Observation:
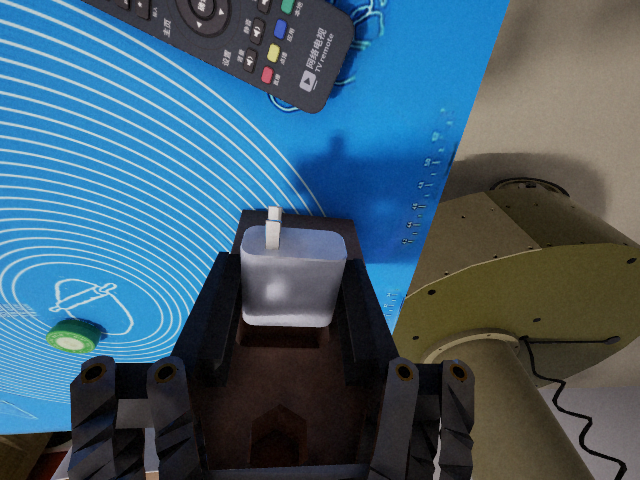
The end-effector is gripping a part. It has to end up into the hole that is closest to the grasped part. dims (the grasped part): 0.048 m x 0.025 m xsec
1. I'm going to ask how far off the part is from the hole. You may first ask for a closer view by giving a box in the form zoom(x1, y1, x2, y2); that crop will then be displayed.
zoom(160, 140, 400, 380)
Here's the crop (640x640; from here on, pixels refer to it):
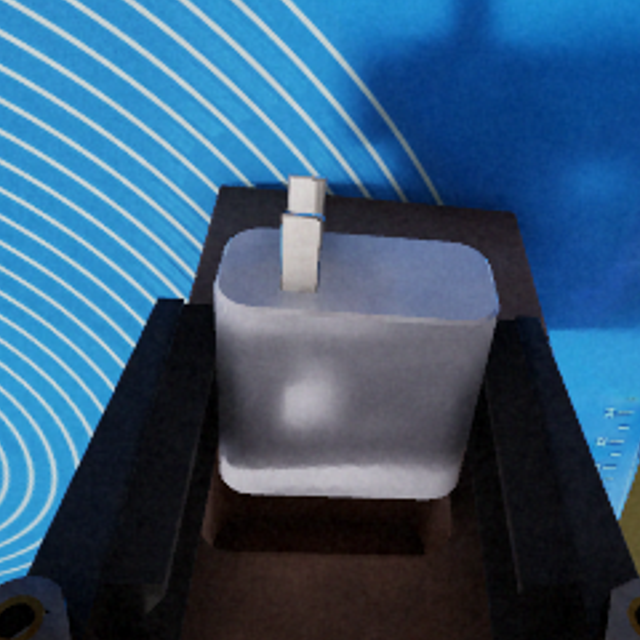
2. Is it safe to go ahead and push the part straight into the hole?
No. Swing the part's rear end 4 deg closer to the camera, pivoting on its leading end. Shift the part 1 mm left and 10 mm closer to the camera. Then push it straight in.
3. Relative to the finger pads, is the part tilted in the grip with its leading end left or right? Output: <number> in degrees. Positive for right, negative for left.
-1
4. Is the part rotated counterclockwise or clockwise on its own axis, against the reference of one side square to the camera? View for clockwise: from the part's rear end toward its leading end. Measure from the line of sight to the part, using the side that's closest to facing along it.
Counterclockwise
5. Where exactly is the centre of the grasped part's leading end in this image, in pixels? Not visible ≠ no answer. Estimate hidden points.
(342, 447)
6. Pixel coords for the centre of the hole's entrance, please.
(329, 493)
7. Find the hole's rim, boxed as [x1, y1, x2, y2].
[191, 435, 455, 556]
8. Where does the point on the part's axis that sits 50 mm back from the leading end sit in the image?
(363, 248)
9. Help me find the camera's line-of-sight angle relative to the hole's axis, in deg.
34 deg
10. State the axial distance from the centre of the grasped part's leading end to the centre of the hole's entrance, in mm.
2 mm
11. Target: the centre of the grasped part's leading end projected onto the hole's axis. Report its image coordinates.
(330, 488)
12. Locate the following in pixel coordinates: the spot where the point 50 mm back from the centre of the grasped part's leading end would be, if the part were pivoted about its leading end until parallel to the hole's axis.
(368, 262)
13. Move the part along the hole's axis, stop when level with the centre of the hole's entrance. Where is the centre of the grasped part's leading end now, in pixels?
(341, 453)
